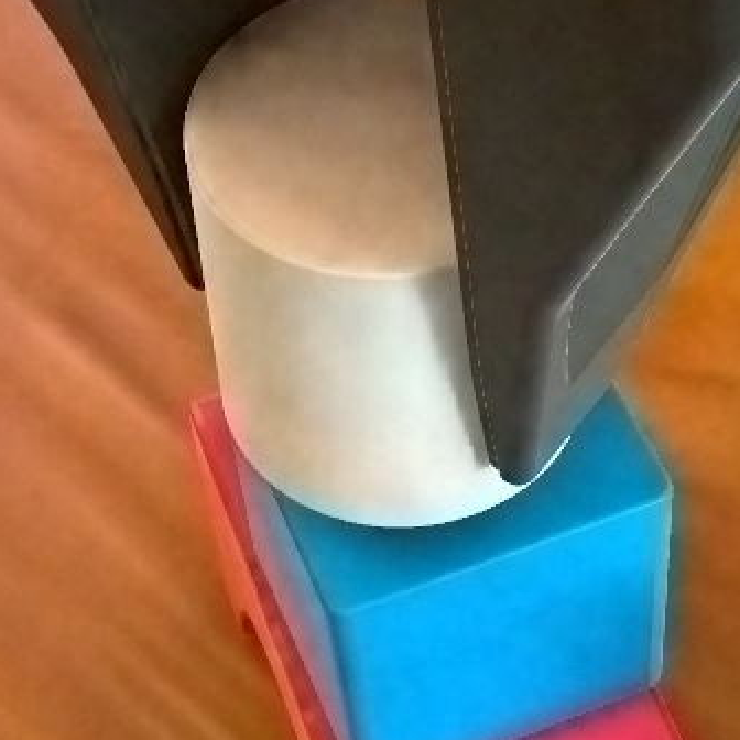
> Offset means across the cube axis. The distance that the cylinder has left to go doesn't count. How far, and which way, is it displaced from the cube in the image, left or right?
2.4 mm left
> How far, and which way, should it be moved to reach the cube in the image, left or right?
2.4 mm right
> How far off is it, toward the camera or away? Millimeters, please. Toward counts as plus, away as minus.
+2.1 mm
